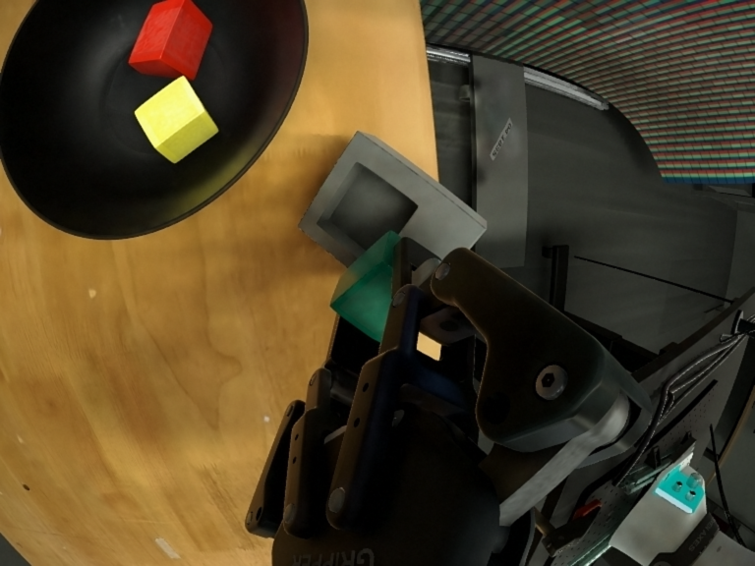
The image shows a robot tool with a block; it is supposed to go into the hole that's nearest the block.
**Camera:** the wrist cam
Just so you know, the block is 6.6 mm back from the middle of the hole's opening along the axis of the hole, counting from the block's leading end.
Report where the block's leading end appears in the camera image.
[391, 275]
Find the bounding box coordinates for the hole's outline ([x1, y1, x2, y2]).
[315, 159, 420, 270]
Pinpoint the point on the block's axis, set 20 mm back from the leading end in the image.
[387, 301]
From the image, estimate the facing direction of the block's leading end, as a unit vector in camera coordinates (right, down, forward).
[0.11, -0.56, 0.82]
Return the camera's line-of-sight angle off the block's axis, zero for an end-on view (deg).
33 degrees
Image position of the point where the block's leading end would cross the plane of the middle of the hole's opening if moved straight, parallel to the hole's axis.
[395, 271]
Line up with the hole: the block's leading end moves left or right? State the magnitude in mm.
left, 15 mm
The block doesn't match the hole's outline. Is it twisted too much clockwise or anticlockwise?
clockwise
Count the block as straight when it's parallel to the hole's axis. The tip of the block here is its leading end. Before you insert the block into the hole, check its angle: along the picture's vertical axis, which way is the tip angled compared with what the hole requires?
Up
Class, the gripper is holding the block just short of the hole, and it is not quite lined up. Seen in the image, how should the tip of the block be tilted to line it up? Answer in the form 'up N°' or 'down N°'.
down 16°
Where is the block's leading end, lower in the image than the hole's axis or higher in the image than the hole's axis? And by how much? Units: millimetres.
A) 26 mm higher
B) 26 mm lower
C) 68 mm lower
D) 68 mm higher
B
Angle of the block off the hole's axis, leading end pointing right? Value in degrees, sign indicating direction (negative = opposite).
-11
